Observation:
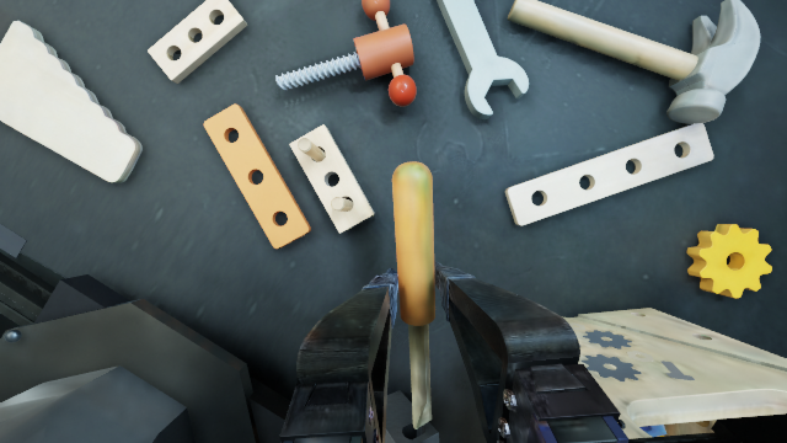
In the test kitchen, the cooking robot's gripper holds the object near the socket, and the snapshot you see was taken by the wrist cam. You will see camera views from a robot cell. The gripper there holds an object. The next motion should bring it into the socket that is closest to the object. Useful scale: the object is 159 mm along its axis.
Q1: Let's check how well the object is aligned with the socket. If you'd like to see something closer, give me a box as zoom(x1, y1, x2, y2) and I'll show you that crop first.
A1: zoom(340, 303, 480, 443)
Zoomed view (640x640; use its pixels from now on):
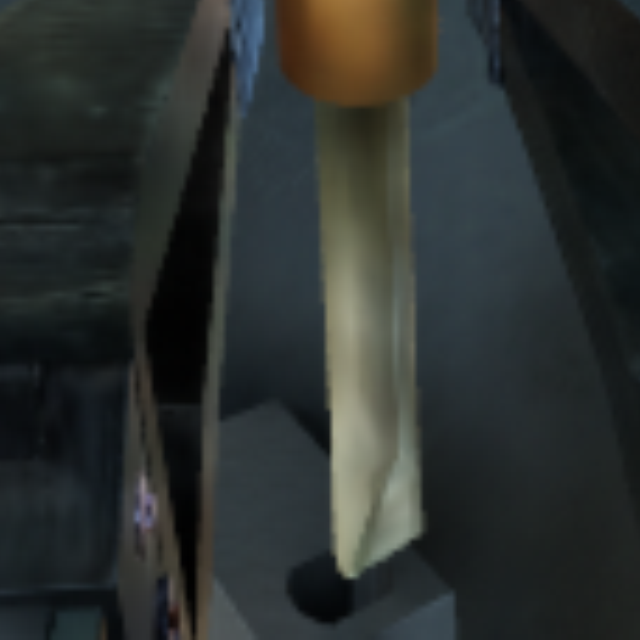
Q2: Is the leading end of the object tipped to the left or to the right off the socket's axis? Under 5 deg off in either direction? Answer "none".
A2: none
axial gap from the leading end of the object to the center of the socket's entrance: 8 mm
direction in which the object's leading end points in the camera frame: [0.06, 0.97, 0.24]
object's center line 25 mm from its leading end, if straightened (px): (372, 369)
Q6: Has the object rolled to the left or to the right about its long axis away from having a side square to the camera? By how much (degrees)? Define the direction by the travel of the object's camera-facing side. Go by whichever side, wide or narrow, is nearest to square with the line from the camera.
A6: right, 33 deg
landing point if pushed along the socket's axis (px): (381, 606)
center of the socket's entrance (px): (340, 580)
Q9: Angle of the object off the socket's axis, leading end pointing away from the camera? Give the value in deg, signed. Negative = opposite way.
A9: +13
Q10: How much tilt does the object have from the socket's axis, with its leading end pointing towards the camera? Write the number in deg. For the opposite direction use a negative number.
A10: -13
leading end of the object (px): (379, 549)
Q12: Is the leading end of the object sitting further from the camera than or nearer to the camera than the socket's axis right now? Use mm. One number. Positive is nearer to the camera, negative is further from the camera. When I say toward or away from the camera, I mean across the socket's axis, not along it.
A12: +4
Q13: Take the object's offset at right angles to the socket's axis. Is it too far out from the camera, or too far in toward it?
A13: Too far in toward the camera, 4 mm.
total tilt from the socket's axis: 13 deg
